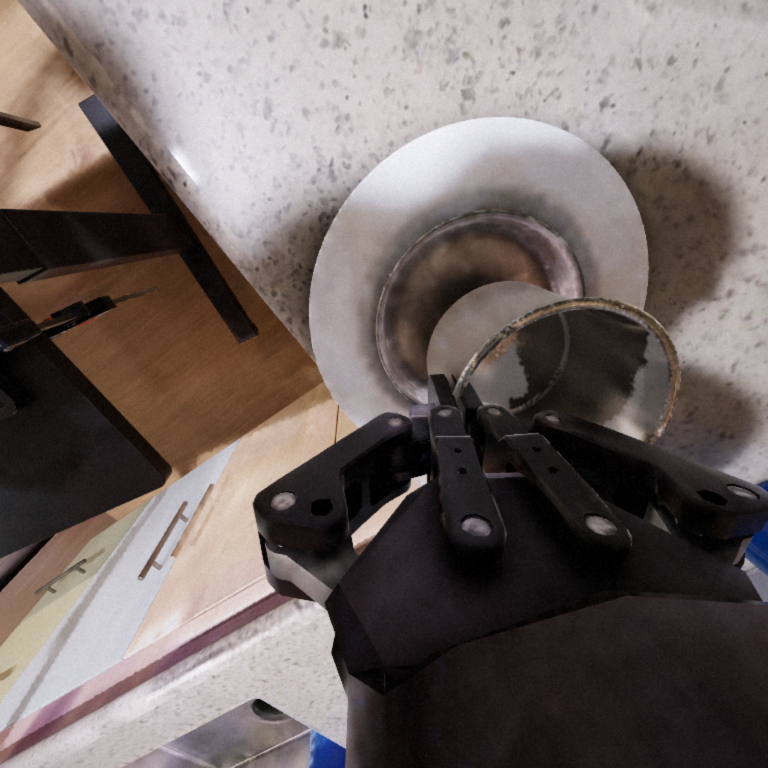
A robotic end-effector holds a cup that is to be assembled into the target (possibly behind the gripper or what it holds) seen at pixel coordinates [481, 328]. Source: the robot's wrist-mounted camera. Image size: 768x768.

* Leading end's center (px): (497, 354)
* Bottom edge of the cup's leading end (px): (488, 416)
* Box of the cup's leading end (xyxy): [426, 281, 567, 416]
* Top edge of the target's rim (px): (495, 213)
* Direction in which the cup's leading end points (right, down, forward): [-0.06, -0.41, 0.91]
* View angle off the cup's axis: 29 degrees
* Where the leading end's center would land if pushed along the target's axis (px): (495, 352)
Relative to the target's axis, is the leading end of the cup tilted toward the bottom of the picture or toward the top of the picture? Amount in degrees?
0 degrees
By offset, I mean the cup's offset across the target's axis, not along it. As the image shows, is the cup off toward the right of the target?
Yes
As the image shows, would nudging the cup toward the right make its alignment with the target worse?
Yes
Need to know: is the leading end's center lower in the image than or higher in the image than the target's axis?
Lower
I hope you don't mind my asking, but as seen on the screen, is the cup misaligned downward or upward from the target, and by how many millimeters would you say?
Downward, 17 mm
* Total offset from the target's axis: 20 mm
